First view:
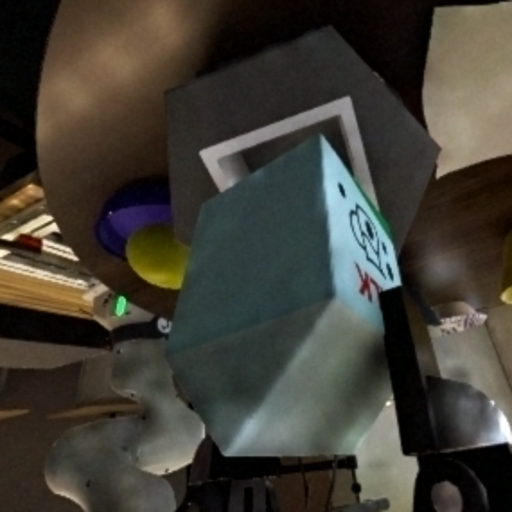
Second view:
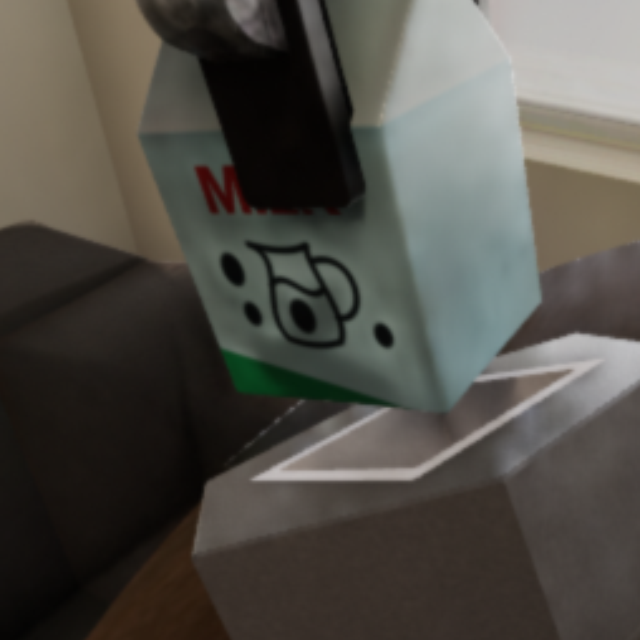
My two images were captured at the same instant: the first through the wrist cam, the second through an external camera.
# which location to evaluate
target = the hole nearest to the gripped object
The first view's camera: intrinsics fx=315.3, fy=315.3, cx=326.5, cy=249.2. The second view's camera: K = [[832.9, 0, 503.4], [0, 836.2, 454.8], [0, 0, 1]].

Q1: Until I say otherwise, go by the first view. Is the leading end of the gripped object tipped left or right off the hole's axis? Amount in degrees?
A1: 0 degrees
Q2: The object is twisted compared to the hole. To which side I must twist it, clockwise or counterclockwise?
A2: Clockwise
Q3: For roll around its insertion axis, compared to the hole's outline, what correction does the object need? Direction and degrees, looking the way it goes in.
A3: Clockwise 15°
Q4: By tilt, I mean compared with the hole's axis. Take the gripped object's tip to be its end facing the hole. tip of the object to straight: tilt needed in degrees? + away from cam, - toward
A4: +20°
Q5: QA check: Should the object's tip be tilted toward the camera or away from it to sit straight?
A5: The tip should be tilted 20° away from the camera.
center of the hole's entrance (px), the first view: (300, 196)
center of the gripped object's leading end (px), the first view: (301, 213)
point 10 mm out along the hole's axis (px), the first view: (300, 207)
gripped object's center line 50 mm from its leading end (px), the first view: (303, 344)
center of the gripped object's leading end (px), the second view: (396, 347)
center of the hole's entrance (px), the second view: (424, 420)
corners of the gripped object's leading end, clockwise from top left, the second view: (236, 397), (357, 294), (543, 302), (450, 420)
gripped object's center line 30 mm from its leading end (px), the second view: (364, 215)
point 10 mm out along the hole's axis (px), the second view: (409, 379)
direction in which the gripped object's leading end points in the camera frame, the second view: [0.15, 0.81, 0.57]
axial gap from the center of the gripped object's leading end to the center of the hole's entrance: 1.74 cm
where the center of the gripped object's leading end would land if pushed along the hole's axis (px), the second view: (424, 419)
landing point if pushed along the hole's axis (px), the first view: (301, 194)
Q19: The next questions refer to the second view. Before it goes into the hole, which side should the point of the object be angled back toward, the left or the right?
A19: It should be angled back toward the right.
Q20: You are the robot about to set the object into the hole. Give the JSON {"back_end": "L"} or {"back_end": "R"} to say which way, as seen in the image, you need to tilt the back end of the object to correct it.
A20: {"back_end": "L"}
